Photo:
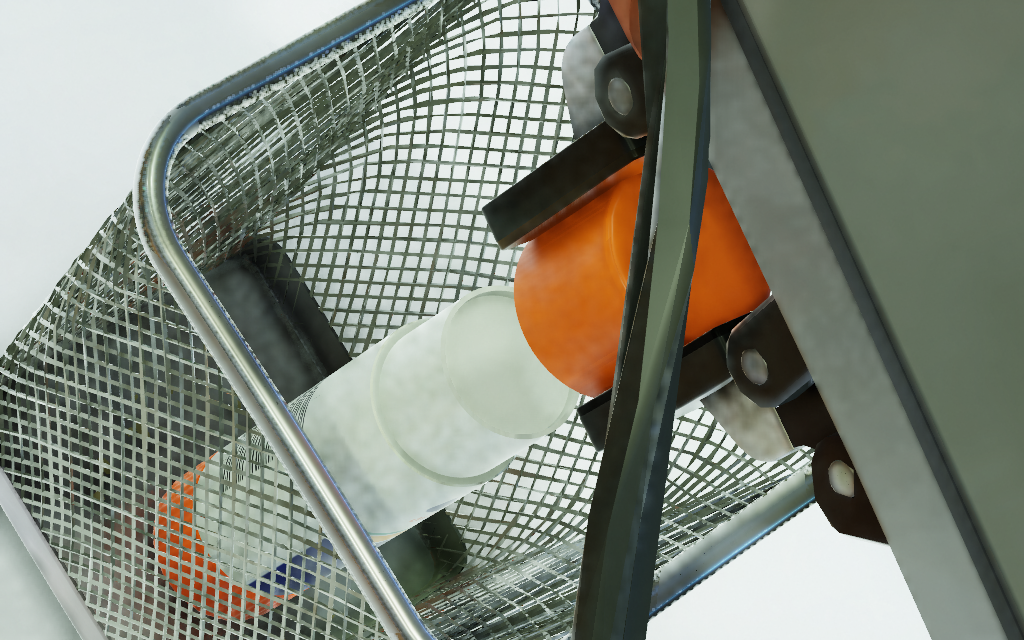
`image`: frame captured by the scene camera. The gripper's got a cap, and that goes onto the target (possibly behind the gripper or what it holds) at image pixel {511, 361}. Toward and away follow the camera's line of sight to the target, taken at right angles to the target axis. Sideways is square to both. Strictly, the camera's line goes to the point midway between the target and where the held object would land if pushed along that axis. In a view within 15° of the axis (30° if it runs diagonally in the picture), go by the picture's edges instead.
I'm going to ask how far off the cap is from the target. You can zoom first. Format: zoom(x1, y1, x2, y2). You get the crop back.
zoom(280, 100, 720, 540)
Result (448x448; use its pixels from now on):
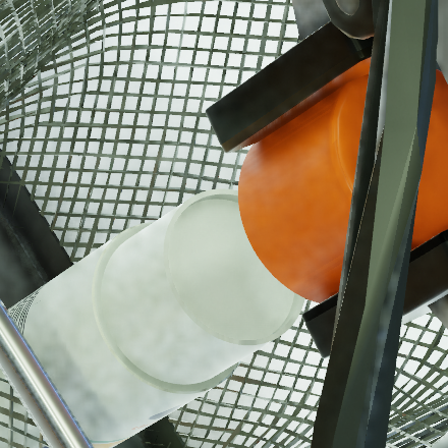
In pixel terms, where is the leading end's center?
(323, 212)
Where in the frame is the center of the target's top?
(236, 266)
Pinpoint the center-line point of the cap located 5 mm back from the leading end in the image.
(342, 200)
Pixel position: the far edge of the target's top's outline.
(292, 230)
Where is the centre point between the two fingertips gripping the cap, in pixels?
(316, 214)
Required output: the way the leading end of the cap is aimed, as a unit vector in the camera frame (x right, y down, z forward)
[-0.49, 0.32, 0.81]
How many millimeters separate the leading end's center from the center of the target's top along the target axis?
31 mm
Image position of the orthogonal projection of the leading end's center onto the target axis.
(347, 195)
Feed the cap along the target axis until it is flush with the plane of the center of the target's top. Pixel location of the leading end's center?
(212, 282)
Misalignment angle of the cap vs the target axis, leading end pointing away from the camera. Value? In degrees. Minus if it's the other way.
0
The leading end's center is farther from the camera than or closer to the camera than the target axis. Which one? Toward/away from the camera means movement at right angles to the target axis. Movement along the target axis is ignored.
Closer
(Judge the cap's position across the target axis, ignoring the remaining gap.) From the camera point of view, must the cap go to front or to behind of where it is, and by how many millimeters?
To behind, 5 mm
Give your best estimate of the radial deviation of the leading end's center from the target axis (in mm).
5 mm
